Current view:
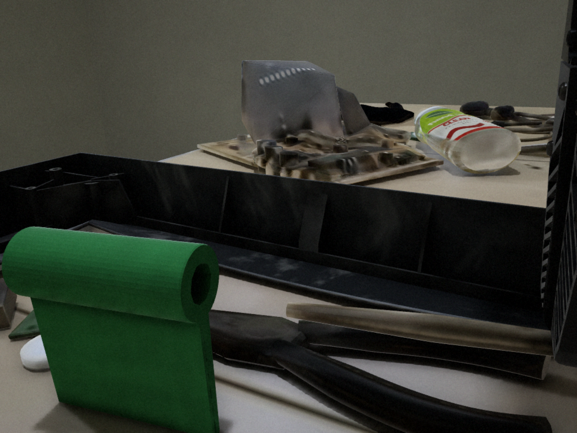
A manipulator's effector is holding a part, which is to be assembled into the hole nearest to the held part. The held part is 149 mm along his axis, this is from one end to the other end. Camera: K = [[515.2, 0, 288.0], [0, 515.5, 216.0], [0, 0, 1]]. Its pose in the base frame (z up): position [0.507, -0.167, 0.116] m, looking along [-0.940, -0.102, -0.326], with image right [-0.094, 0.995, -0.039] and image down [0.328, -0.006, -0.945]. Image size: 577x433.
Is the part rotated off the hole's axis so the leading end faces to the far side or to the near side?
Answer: far side

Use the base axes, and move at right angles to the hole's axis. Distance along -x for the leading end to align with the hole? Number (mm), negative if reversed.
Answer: +0.2

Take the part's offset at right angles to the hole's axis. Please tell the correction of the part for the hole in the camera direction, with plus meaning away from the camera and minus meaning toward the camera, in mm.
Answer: -1.9 mm

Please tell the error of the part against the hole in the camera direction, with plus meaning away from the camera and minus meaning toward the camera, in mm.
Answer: +1.9 mm

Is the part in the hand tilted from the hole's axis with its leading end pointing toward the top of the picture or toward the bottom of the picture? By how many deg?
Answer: 1 degree down

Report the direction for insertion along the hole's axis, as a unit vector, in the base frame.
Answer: [-0.24, -0.97, 0.00]

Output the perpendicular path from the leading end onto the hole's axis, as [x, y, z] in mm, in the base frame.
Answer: [-0.2, 0.1, 4.2]

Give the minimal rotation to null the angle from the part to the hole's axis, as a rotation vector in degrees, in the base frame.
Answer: [-1, 0, 1]

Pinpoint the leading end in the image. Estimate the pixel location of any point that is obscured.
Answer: (288, 309)

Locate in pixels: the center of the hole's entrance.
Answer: (201, 283)

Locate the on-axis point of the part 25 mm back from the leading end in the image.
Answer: (383, 321)

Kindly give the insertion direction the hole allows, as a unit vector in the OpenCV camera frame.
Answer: [-0.94, -0.07, 0.33]

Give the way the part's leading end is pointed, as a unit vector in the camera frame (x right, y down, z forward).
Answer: [-0.93, -0.06, 0.36]

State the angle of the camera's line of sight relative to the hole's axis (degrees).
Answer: 62

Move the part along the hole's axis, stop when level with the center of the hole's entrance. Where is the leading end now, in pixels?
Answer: (202, 297)

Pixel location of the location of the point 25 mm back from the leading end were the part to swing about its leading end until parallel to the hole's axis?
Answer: (383, 323)
